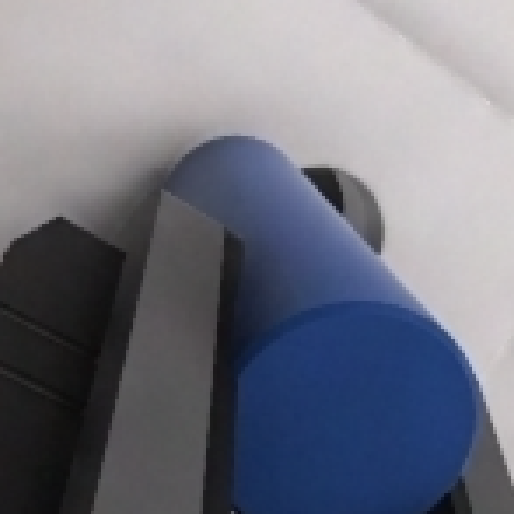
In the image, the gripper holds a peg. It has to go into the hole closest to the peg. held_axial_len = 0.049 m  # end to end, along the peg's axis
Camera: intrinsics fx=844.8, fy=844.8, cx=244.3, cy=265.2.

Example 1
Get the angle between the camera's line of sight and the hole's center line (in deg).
24

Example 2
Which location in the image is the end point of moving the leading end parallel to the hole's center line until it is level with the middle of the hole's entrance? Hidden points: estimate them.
(231, 204)

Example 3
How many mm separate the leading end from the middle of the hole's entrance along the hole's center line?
1.5 mm

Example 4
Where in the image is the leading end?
(234, 207)

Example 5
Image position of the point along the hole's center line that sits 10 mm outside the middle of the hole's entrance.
(342, 264)

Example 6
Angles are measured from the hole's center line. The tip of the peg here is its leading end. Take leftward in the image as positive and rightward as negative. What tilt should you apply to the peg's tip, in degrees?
5°

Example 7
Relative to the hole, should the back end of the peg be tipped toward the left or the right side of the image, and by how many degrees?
Toward the right side, 5 degrees

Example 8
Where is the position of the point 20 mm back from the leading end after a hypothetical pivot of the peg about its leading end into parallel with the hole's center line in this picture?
(283, 257)

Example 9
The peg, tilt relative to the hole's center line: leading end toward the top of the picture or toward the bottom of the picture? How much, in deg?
2° up

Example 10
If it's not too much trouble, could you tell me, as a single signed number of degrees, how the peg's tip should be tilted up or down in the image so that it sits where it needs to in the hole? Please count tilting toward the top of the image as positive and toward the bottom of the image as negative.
-2°

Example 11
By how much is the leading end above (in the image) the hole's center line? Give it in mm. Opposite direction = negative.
+4.8

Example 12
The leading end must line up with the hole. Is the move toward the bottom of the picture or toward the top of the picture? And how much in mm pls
4.8 mm down

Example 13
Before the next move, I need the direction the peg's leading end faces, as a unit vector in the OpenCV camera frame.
[-0.14, -0.33, 0.93]

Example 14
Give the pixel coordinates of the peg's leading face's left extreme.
(160, 209)

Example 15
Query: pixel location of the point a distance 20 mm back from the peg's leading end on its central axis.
(263, 267)

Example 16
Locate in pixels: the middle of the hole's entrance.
(313, 240)

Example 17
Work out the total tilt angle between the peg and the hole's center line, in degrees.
6
